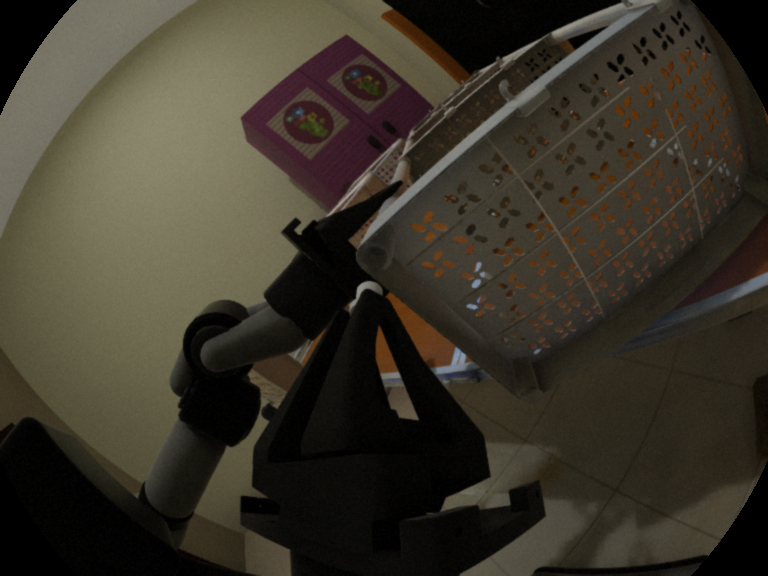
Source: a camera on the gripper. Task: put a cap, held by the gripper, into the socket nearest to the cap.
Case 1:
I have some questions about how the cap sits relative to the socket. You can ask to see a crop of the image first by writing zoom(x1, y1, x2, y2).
zoom(330, 220, 430, 320)
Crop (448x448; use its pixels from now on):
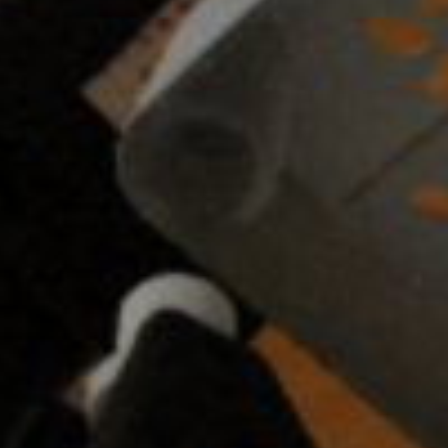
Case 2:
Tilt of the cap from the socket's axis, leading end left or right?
left
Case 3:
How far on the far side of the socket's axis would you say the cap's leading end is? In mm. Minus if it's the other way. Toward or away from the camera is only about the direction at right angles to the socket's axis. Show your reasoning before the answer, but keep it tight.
Leading end at (177, 310), socket at (200, 170)
Gap along the axis ≈ 16.4 mm
Pushed straight in, it lands at (198, 233)
Its miss has a component of 61.9 px away from the camera
Scale that way ≈ 6.92 px/mm
Offset = 61.9 / 6.92 = 8.9 mm
Answer: 8.9
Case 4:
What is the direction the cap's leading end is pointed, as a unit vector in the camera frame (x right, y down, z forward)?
[-0.01, -0.74, 0.67]
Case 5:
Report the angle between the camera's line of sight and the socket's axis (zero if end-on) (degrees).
31 deg
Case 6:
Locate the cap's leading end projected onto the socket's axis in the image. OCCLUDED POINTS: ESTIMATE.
(179, 243)
